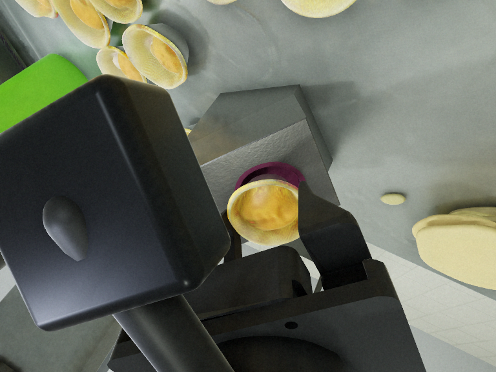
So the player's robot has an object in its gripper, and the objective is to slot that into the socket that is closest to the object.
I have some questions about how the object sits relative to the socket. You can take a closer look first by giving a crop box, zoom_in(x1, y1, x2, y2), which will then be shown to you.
zoom_in(210, 120, 350, 260)
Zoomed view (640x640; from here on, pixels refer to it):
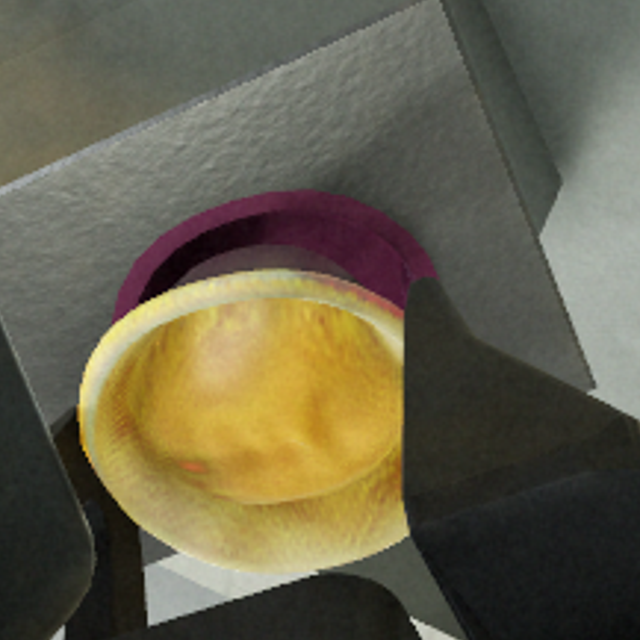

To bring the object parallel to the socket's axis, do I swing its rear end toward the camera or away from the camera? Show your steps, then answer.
If it were straight, the object would be seen about 38° from end-on
It's seen about 36° from end-on
Its rear end leans 38 - 36 = 2° toward the camera, so its leading end points away from the camera
So: away

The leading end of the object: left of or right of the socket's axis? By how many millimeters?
left, 1.3 mm

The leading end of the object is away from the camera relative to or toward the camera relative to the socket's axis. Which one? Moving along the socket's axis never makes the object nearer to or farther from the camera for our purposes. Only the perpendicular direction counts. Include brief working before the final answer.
Leading end at (267,332), socket at (277,335)
Gap along the axis ≈ 6.8 mm
Pushed straight in, it lands at (261,304)
Its miss has a component of 33.8 px toward the camera
Scale that way ≈ 5.25 px/mm
Offset = 33.8 / 5.25 = 6.4 mm
So: toward

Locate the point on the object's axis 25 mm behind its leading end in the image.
(270,444)

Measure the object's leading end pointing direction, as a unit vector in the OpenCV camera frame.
[0.04, -0.57, 0.82]

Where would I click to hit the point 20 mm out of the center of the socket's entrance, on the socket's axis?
(297,422)

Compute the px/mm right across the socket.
6.6

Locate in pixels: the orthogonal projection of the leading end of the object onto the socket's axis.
(283,363)

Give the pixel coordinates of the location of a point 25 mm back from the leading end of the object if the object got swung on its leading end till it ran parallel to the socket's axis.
(293,447)
